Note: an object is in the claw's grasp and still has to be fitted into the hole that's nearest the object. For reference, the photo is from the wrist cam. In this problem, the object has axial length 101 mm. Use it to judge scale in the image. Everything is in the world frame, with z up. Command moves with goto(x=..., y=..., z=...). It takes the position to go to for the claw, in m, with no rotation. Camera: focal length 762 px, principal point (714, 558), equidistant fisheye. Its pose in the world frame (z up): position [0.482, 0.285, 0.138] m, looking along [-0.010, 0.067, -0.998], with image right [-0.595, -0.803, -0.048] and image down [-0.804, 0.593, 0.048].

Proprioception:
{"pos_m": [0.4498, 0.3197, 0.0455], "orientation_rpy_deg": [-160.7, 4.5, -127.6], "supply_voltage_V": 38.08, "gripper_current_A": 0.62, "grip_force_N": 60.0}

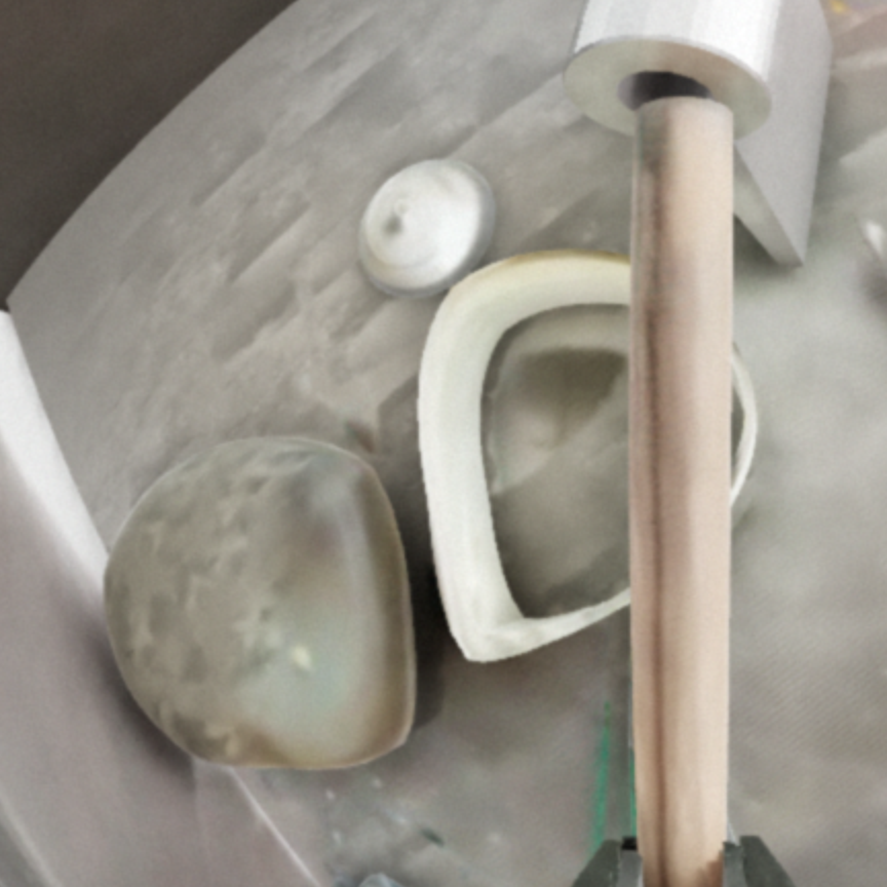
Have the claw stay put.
goto(x=0.4498, y=0.3197, z=0.0455)

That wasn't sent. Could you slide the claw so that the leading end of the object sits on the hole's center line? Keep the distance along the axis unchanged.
goto(x=0.4519, y=0.3218, z=0.0428)
